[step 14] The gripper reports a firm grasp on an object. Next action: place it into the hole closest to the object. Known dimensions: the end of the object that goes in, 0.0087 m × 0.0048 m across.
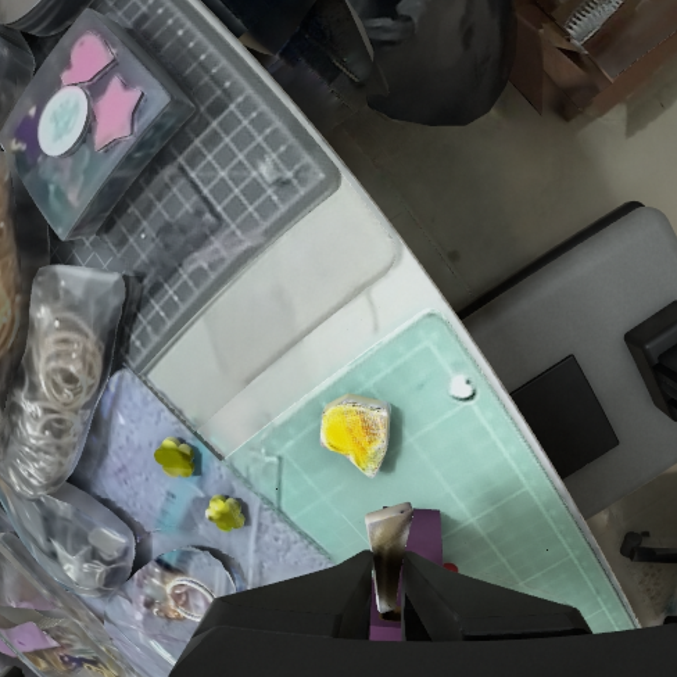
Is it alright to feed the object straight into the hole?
Not yet. Swing the object's back end 7 deg farther from the camera, pivoting on its leading end. Twist it 18 deg clockwise, as seen from its back end. Move the object 4 mm right and 2 mm farther from the camera. Then guide it straight in.
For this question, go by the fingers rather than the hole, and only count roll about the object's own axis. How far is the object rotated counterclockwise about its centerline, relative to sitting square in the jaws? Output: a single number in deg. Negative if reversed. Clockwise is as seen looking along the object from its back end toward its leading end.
14
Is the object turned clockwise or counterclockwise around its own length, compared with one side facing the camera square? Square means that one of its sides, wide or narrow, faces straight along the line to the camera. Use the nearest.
Counterclockwise
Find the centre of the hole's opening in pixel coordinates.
[397, 613]
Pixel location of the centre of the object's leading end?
[386, 607]
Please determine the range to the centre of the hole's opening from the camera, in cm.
15.8 cm
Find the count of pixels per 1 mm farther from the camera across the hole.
2.1
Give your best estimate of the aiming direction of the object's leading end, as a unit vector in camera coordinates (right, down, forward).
[-0.04, 0.86, 0.50]
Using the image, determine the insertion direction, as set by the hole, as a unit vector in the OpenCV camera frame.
[-0.04, 0.92, 0.39]
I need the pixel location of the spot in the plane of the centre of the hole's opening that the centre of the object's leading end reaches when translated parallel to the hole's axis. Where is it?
[385, 617]
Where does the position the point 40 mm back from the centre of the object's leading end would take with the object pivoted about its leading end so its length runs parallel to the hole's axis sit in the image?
[391, 506]
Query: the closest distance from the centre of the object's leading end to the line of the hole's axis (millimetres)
4 mm
